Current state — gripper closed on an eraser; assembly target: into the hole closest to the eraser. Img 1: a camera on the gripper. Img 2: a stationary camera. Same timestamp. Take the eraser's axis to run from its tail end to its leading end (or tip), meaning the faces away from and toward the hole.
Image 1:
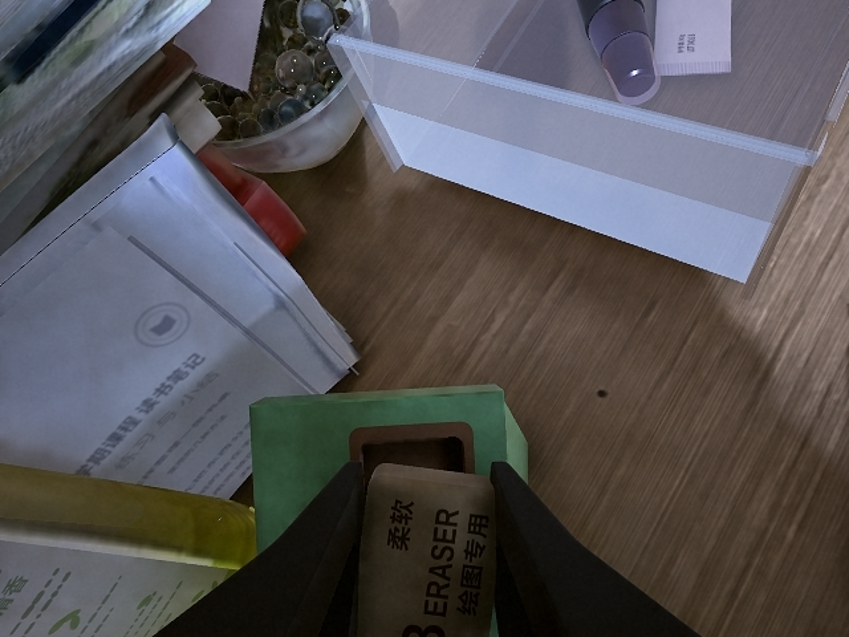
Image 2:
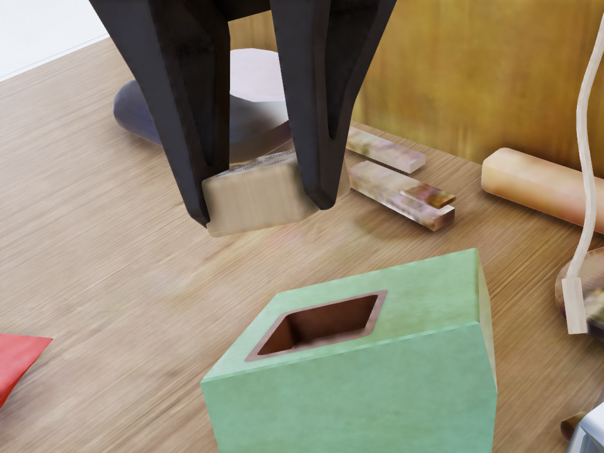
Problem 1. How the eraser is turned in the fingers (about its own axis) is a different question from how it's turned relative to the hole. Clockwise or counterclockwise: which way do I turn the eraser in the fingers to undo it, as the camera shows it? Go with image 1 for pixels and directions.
counterclockwise
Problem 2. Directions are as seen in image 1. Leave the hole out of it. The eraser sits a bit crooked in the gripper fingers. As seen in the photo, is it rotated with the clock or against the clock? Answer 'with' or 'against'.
with
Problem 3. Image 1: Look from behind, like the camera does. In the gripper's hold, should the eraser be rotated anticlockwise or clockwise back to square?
It should be rotated anticlockwise by 8 degrees.
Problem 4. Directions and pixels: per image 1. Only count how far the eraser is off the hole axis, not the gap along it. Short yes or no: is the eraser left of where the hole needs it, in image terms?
No
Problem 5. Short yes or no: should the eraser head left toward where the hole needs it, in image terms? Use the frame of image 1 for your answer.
Yes
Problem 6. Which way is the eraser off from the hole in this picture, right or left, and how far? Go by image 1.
Right, 1.7 mm
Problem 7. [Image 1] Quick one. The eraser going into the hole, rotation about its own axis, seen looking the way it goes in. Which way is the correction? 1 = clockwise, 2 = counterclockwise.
2
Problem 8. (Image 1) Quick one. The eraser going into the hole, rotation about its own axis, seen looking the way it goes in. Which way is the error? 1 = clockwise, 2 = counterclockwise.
1
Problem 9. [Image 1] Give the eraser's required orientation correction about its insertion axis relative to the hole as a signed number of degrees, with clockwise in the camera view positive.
-10°
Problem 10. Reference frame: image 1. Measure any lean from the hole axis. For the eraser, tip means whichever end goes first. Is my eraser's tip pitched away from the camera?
Yes.
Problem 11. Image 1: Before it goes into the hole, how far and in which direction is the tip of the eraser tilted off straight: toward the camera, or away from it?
2° away from the camera
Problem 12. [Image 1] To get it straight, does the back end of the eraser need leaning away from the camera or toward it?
Away from the camera
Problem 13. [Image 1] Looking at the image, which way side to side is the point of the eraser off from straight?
Right
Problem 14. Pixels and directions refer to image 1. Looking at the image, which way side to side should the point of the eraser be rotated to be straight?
Left
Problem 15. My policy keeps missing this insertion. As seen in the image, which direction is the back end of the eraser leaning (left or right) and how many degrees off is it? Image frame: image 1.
Left, 2 degrees
